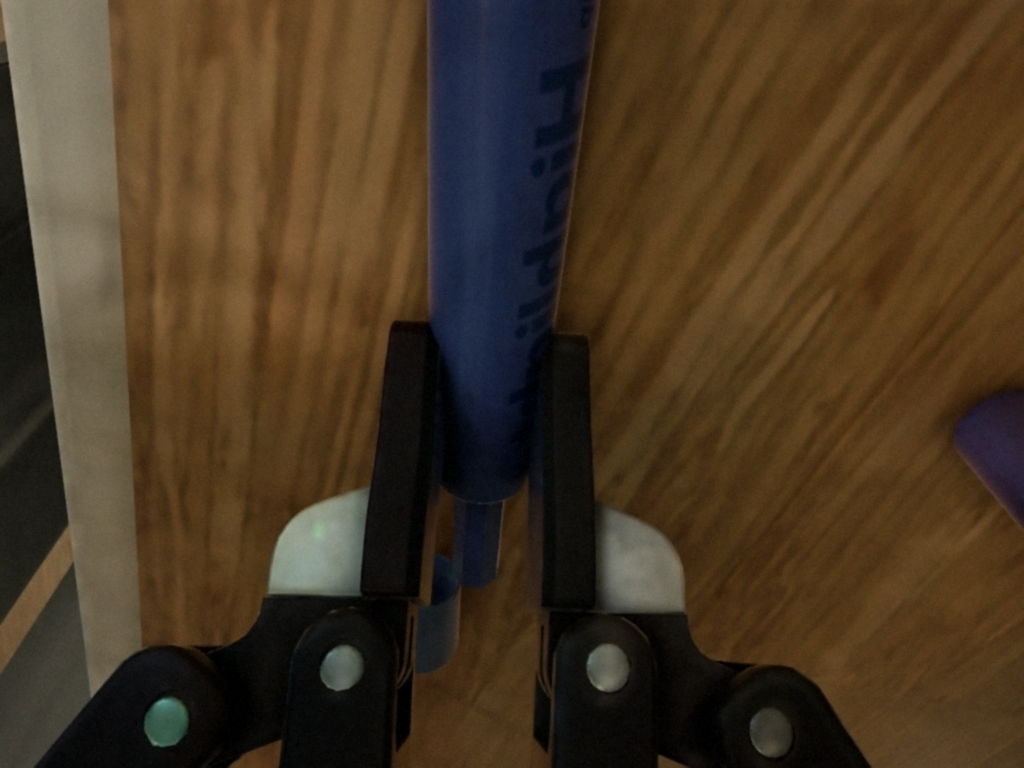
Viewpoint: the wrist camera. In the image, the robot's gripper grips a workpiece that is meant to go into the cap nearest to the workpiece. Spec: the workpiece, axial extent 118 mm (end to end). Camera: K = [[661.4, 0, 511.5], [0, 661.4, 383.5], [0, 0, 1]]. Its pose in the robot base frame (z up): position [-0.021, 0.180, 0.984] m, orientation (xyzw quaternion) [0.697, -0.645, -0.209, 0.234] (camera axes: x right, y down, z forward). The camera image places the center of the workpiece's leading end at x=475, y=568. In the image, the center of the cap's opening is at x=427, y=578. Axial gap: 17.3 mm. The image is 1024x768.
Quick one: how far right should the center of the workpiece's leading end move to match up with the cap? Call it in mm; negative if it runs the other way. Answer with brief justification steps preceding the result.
Leading end at x=475, y=568, cap at x=427, y=578
Gap along the axis ≈ 17.3 mm
Pushed straight in, it lands at x=465, y=620
Its miss has a component of 44.1 px right
Scale that way ≈ 4.7 px/mm
Offset = 44.1 / 4.7 = 9.4 mm
=> -9.4
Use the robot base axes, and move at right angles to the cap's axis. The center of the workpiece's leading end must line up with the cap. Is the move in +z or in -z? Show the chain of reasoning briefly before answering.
Move right ≈ -9.4 mm, along [-0.07, -1.00, 0.07]
Move away from the camera ≈ 8.9 mm, along [0.00, -0.07, -1.00]
z: -9.4 × 0.07 + 8.9 × -1.0 = -9.6 mm
=> -z
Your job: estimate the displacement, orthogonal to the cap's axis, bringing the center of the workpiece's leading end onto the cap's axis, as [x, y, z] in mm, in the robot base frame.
[0.7, 8.8, -9.5]
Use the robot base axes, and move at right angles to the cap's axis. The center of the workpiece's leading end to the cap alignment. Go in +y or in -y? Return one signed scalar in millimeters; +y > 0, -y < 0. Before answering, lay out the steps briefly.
Move right ≈ -9.4 mm, along [-0.07, -1.00, 0.07]
Move away from the camera ≈ 8.9 mm, along [0.00, -0.07, -1.00]
y: -9.4 × -1.0 + 8.9 × -0.07 = 8.8 mm
=> 8.8
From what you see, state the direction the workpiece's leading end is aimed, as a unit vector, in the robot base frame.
[-1.00, -0.01, 0.00]
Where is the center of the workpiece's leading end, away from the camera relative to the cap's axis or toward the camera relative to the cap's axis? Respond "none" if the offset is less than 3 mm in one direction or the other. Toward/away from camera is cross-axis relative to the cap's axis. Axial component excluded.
toward
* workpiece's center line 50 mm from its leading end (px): x=489, y=354
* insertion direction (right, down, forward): [-0.15, 0.79, 0.59]
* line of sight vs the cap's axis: 36°
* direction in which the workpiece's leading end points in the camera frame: [-0.08, 0.80, 0.60]
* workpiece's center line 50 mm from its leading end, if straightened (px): x=516, y=357
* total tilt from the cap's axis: 5°
